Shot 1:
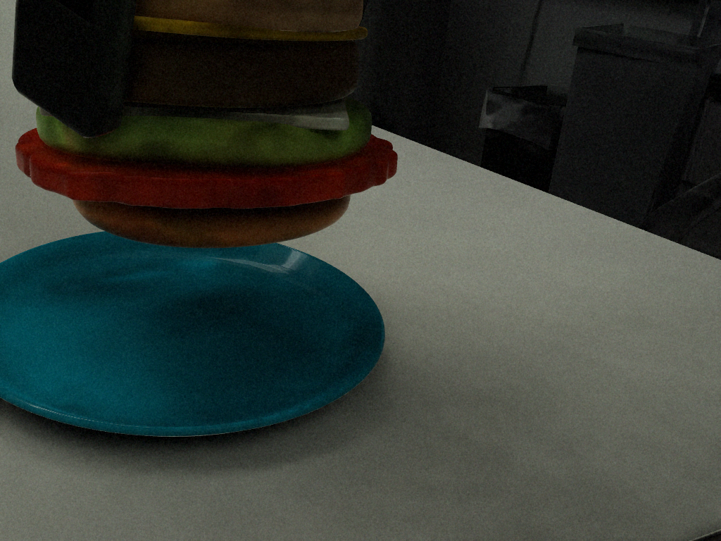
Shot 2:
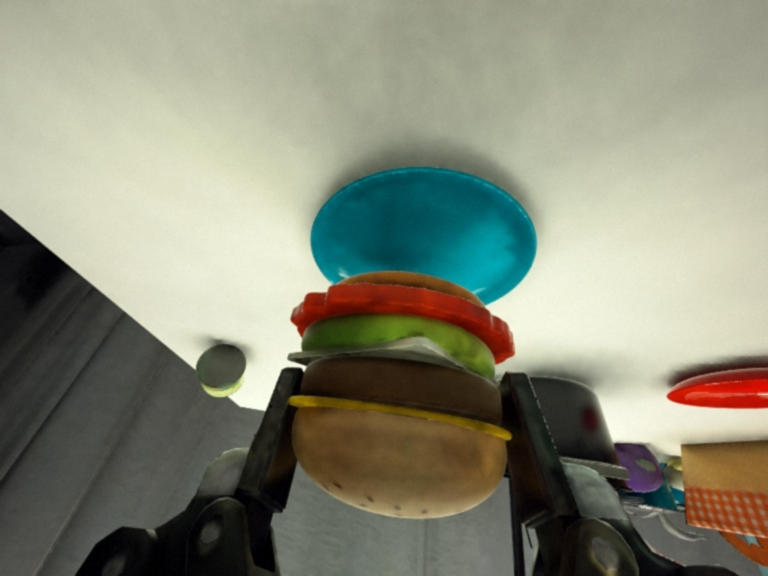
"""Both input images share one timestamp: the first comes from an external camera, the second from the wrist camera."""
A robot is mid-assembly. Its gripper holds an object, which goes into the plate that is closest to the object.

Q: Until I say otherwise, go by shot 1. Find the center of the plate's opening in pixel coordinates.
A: (180, 307)
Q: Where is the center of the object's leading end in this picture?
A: (214, 208)
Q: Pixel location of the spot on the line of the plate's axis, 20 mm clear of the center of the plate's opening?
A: (184, 232)
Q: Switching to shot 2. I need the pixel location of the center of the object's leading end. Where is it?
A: (403, 307)
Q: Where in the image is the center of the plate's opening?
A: (418, 265)
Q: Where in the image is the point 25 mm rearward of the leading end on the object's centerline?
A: (397, 369)
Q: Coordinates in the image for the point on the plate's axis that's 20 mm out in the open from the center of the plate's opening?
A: (415, 301)
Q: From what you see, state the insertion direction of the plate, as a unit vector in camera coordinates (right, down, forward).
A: [0.12, -0.83, 0.55]
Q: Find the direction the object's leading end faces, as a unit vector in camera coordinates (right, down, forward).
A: [0.12, -0.88, 0.46]
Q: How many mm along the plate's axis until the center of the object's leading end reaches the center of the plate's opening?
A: 26 mm
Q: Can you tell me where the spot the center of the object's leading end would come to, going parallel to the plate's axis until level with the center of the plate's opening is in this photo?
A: (408, 258)
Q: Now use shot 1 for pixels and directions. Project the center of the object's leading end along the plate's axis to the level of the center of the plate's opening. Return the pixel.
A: (207, 307)
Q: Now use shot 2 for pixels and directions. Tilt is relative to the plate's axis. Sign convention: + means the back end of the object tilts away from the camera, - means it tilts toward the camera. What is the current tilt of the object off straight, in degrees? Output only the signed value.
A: +6
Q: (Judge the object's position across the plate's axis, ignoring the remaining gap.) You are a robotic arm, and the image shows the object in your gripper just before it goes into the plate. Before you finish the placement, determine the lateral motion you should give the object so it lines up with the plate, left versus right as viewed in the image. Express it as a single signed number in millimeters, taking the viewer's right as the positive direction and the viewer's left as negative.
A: +5 mm
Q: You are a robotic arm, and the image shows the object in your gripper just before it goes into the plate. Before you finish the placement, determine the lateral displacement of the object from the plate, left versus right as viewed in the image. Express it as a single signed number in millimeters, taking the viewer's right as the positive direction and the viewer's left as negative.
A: -5 mm
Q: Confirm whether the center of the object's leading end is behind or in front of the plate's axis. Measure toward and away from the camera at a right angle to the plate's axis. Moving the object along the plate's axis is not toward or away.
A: In front
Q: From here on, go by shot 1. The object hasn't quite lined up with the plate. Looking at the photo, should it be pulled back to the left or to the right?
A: It should be pulled back to the left.
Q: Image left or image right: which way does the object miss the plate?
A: Image right
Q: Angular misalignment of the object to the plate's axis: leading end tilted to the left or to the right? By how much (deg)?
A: 4° right
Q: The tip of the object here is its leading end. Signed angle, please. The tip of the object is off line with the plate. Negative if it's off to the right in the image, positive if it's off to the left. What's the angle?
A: -4°
